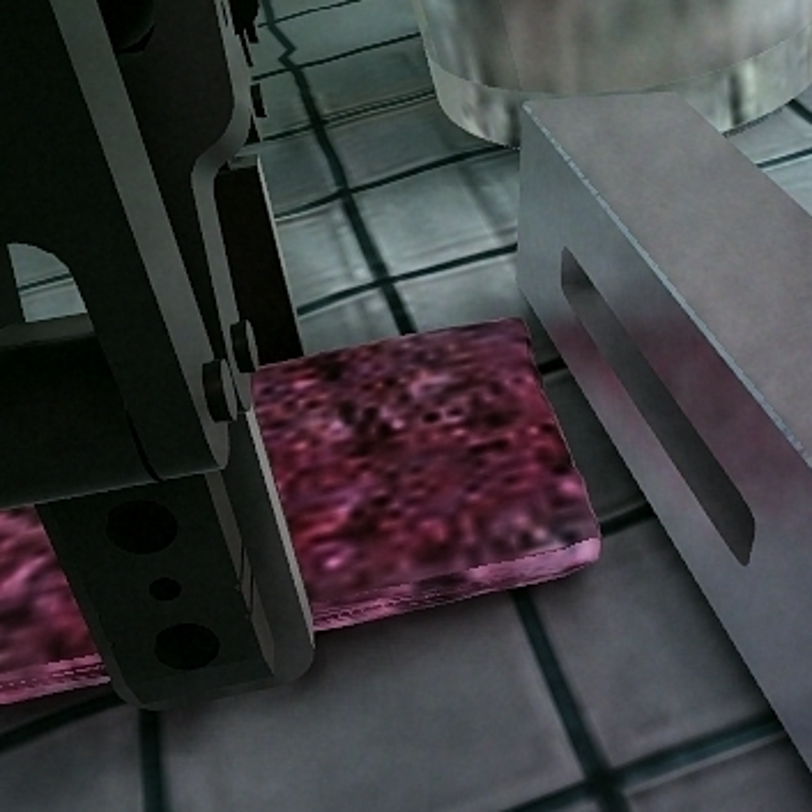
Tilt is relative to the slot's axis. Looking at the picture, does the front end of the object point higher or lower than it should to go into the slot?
higher
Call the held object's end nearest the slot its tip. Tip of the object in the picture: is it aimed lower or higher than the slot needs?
higher
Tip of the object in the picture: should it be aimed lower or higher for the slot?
lower
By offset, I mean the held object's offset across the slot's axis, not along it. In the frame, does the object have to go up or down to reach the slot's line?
It has to go up in the frame.
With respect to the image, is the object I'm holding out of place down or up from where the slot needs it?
down
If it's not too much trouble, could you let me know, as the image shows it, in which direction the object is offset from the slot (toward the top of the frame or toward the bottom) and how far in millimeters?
Toward the bottom of the frame, 3.2 mm
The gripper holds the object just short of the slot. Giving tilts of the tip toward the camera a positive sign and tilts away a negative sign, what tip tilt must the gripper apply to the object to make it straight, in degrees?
-12°
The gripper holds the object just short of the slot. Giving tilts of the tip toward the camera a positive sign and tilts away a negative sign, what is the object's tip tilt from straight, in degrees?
+12°
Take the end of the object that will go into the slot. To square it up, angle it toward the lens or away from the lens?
Away from the lens
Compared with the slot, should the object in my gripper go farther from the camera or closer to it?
It should go closer to the camera.
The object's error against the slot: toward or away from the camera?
Away
